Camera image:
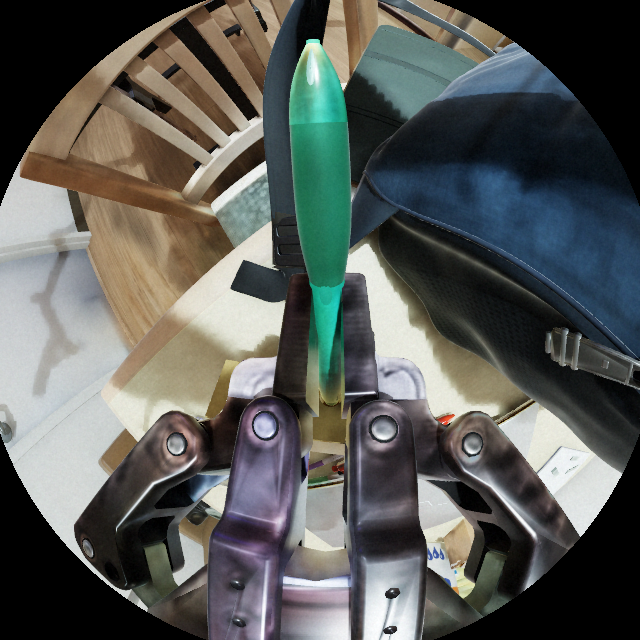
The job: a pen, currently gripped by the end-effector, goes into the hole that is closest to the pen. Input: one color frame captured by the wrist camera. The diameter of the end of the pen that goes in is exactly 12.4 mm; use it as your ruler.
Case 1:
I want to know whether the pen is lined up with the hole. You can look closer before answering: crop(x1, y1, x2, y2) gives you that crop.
crop(290, 340, 390, 440)
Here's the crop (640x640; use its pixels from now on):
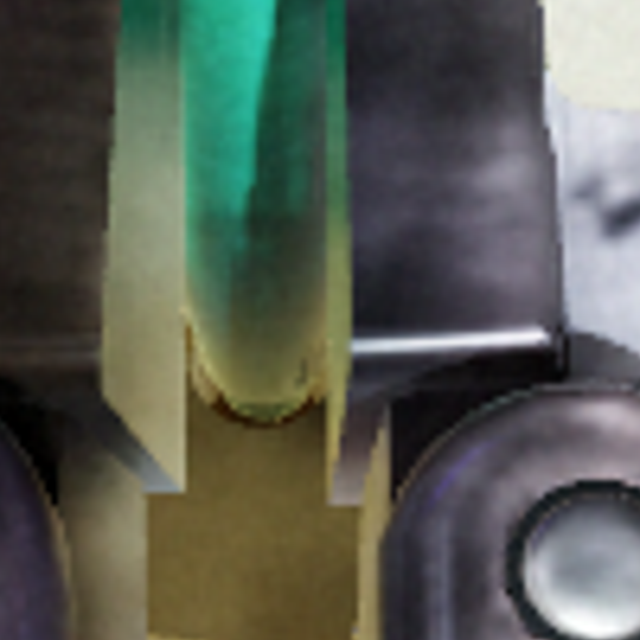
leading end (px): (265, 382)
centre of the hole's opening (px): (262, 360)
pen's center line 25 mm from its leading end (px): (261, 260)
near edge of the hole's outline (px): (263, 427)
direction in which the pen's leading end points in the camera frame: [0.05, 0.66, 0.75]
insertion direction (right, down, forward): [0.05, 0.65, 0.75]
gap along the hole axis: 4 mm
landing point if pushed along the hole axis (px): (265, 397)
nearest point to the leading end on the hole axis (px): (262, 345)
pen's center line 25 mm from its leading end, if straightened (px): (262, 261)
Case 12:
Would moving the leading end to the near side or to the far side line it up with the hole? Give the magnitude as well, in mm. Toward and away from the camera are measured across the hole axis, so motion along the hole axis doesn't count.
far side, 4 mm
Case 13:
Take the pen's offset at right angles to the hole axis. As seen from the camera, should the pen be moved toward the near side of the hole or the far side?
far
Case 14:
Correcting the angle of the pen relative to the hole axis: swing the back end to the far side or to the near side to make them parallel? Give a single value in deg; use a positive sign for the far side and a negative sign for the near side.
0
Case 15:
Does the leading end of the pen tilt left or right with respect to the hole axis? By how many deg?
0°
